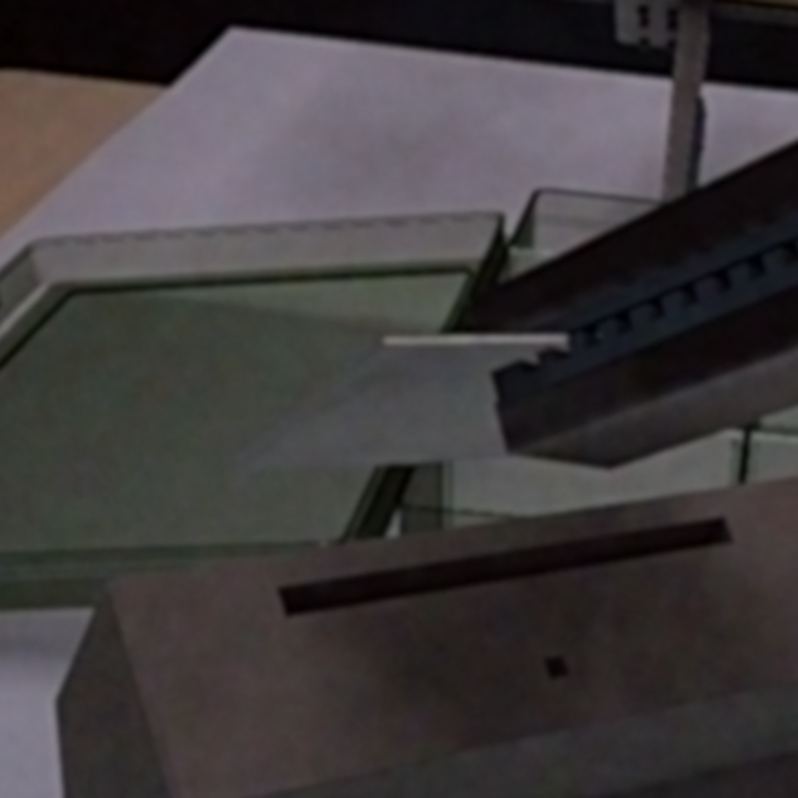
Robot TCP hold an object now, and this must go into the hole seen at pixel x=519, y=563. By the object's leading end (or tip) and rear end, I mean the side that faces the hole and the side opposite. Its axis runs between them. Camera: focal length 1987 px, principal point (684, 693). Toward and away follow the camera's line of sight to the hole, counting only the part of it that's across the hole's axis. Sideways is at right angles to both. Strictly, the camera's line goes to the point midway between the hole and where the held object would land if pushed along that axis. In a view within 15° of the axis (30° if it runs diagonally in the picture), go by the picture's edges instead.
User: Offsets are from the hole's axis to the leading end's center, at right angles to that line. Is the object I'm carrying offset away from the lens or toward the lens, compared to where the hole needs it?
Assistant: It's offset away from the lens.

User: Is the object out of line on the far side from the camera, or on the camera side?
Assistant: On the far side from the camera, 1 mm.

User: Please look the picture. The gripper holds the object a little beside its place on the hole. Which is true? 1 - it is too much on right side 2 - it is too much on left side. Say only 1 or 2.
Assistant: 2

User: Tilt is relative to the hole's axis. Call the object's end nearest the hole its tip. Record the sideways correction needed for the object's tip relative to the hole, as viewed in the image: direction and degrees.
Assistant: Right, 14°

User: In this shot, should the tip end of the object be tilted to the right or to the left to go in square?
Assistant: It should be tilted to the right.

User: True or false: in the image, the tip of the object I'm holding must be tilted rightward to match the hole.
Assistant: True
